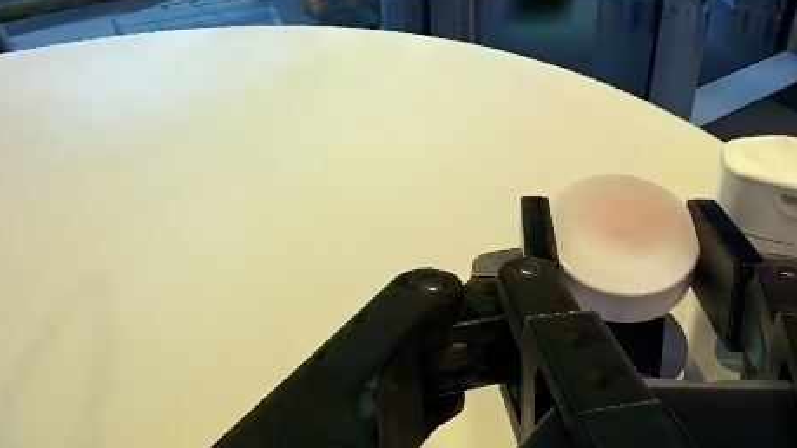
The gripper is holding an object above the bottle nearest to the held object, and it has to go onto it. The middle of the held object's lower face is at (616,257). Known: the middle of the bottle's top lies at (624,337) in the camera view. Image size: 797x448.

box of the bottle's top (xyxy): [561, 291, 687, 392]
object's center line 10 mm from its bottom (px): (620,233)
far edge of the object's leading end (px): (624,202)
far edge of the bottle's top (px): (629,292)
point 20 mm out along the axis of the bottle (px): (631,286)
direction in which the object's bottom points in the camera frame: [0.02, 0.74, 0.67]
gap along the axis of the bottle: 24 mm
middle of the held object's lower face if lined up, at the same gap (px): (633,274)
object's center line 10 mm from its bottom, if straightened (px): (619,228)
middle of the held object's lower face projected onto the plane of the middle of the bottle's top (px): (608,319)
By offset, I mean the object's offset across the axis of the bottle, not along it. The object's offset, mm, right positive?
-5 mm
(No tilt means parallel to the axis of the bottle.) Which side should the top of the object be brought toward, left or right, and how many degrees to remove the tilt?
Left, 2.2°
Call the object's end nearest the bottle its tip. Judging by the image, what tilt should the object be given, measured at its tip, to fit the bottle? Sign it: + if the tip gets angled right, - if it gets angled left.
2.2°
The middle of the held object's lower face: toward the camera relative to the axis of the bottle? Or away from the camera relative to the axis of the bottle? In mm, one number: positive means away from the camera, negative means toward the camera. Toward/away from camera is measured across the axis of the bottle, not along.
5
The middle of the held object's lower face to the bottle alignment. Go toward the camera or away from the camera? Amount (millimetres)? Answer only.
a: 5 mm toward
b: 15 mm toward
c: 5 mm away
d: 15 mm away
a
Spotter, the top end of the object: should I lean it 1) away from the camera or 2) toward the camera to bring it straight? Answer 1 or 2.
1
